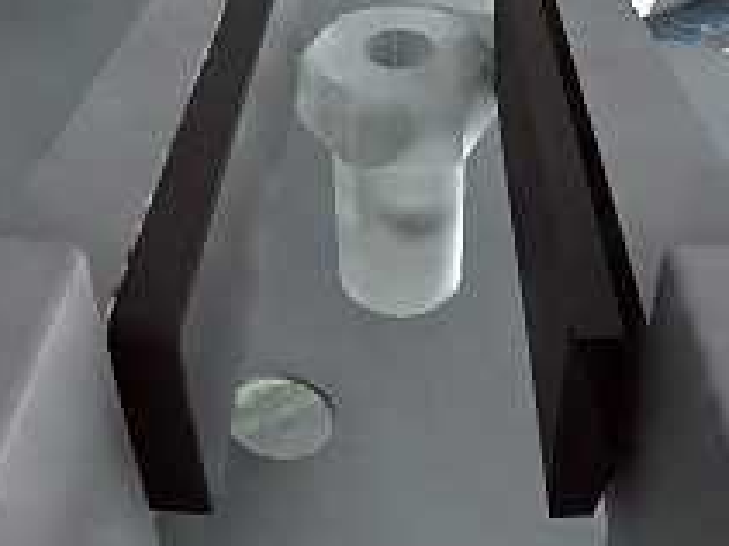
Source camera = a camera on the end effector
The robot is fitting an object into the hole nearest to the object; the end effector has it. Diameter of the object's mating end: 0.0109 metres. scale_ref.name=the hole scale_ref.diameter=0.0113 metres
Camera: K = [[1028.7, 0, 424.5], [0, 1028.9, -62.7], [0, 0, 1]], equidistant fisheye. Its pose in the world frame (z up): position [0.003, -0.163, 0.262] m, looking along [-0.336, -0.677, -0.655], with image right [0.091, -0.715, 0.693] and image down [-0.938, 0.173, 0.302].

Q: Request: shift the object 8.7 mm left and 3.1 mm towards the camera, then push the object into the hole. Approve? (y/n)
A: No. Swing the object's tail end 10° right, pivoting on its leading end. Then make that move, and slide it straight in.
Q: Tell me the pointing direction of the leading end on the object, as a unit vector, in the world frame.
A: [-0.99, -0.13, -0.02]
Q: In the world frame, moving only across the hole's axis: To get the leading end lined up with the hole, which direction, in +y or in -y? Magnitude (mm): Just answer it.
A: +y, 8.1 mm
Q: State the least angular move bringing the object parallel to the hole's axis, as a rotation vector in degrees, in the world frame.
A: [1, -7, -8]
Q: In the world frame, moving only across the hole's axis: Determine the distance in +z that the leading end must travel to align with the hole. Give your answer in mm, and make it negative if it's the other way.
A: -4.4
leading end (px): [400, 277]
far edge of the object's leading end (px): [406, 238]
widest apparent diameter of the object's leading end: 120 px
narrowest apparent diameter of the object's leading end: 83 px
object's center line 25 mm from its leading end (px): [398, 48]
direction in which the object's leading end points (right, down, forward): [-0.01, 0.90, 0.44]
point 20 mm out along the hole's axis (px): [300, 283]
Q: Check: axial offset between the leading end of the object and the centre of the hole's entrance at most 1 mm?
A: no
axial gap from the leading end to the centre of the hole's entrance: 20.2 mm
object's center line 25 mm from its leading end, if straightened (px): [455, 52]
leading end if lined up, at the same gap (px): [300, 281]
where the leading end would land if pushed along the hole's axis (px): [367, 409]
